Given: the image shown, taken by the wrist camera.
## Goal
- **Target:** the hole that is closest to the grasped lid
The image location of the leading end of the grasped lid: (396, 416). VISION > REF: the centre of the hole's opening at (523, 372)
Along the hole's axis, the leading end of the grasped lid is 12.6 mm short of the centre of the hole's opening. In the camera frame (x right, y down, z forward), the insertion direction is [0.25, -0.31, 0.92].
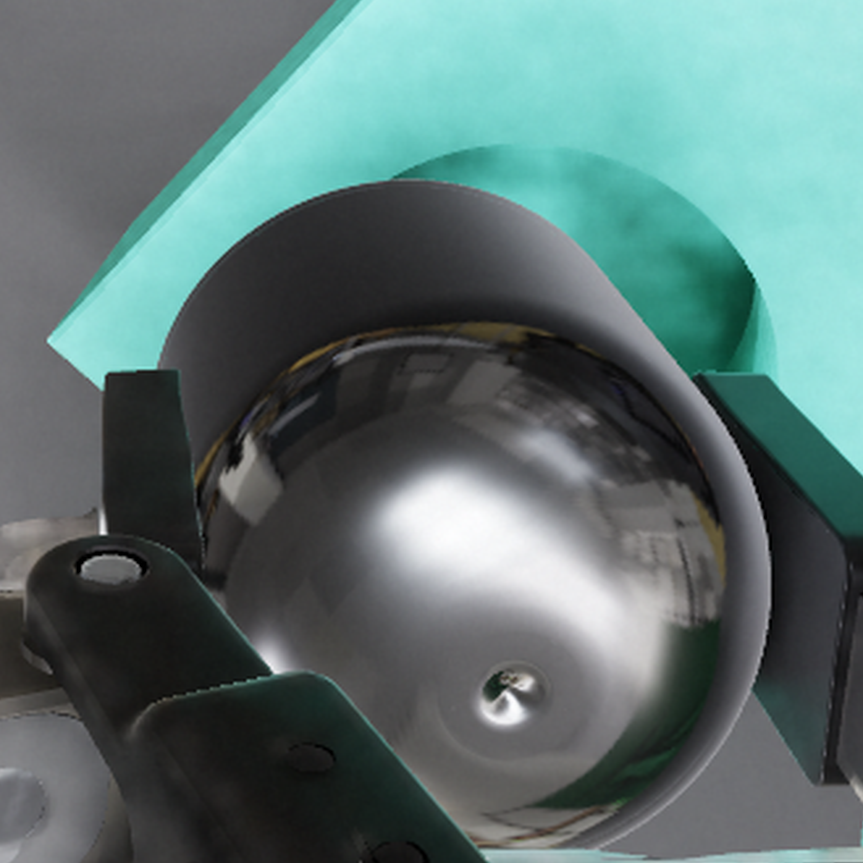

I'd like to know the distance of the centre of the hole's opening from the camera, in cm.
19.8 cm
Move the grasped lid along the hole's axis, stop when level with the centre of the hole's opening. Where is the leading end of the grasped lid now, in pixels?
(409, 366)
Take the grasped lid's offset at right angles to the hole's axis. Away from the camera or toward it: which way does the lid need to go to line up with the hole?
toward
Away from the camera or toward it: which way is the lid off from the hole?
away
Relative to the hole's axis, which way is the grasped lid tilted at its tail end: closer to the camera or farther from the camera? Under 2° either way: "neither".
closer
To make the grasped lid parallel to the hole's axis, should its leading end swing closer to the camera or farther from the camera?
closer
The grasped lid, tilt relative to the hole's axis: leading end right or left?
left
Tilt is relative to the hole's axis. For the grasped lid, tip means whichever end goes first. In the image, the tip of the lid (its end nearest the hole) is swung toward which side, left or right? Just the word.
left
